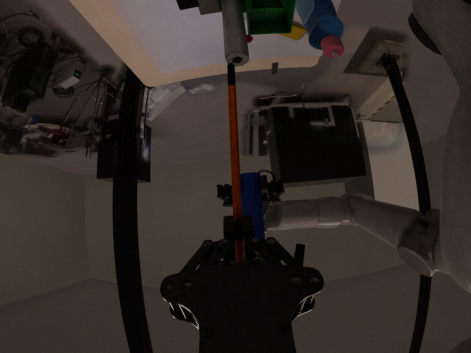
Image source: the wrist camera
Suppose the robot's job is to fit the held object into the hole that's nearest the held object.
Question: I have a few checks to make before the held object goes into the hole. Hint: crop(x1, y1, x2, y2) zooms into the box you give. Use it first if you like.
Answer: crop(190, 20, 290, 120)
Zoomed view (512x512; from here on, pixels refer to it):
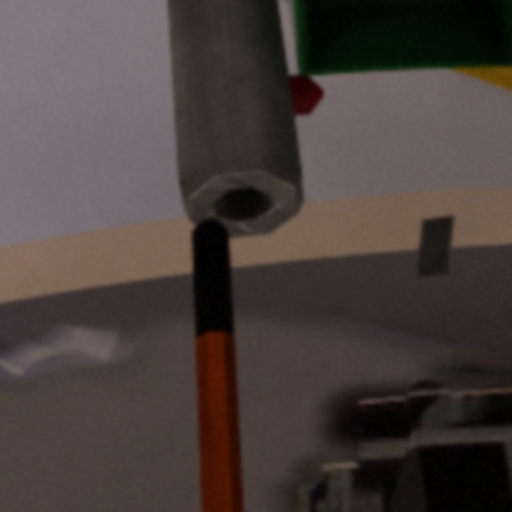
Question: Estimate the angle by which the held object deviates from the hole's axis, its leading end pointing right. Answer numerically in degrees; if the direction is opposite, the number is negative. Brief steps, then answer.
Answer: Leading end at x=209, y=224
50 mm back along its center line: x=219, y=449
If it were straight, that would be at x=227, y=451
The difference has a component of 7.2 px left
At about 5.83 px/mm, that's 7.2 / 5.83 = 1.2 mm
Its tail end leans asin(1.2 / 50) = 1° that way, so its leading end points right
=> 1
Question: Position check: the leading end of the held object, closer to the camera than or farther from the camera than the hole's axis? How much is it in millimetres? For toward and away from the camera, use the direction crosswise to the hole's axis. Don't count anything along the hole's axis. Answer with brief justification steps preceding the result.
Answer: Leading end at x=209, y=224, hole at x=243, y=206
Gap along the axis ≈ 7.0 mm
Pushed straight in, it lands at x=207, y=196
Its miss has a component of 12.4 px closer to the camera
Scale that way ≈ 3.1 px/mm
Offset = 12.4 / 3.1 = 4.0 mm
=> 4.0 mm closer
